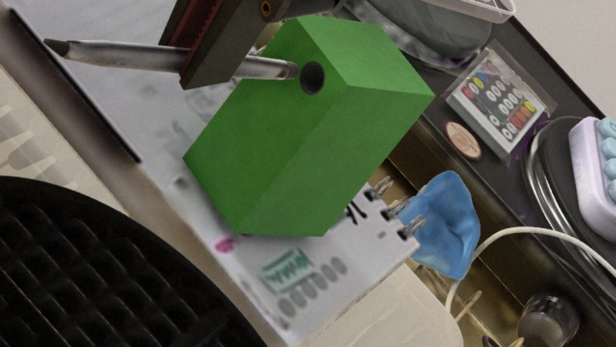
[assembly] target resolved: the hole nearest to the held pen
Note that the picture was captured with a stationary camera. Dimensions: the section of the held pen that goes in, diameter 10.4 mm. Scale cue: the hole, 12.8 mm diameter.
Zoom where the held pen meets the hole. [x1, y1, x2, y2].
[220, 30, 340, 150]
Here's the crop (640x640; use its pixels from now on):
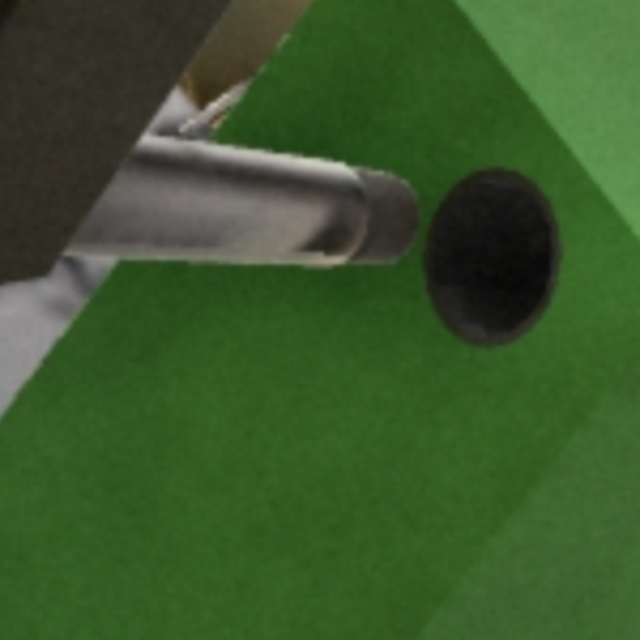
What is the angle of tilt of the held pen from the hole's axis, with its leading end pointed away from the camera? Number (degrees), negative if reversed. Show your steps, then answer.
If it were straight, the held pen would be seen about 41° from end-on
It's seen about 41° from end-on
Its rear end leans 41 - 41 = 0°
=> 0
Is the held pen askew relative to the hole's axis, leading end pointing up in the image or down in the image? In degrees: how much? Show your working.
Leading end at [391, 219]
30 mm back along its center line: [144, 196]
If it were straight, that would be at [146, 188]
The difference has a component of 8.2 px down in the image
At about 12.6 px/mm, that's 8.2 / 12.6 = 0.7 mm
Its rear end leans asin(0.7 / 30) = 1° that way, so its leading end points up in the image
=> 1 deg up
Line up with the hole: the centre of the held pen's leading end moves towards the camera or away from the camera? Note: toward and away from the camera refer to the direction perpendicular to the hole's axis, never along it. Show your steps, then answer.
Leading end at [391, 219], hole at [492, 257]
Gap along the axis ≈ 7.8 mm
Pushed straight in, it lands at [453, 227]
Its miss has a component of 42.3 px away from the camera
Scale that way ≈ 9.31 px/mm
Offset = 42.3 / 9.31 = 4.5 mm
=> towards
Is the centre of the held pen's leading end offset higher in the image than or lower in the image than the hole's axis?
higher
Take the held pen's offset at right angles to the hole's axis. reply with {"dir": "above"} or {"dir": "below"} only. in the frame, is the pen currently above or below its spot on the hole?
{"dir": "above"}
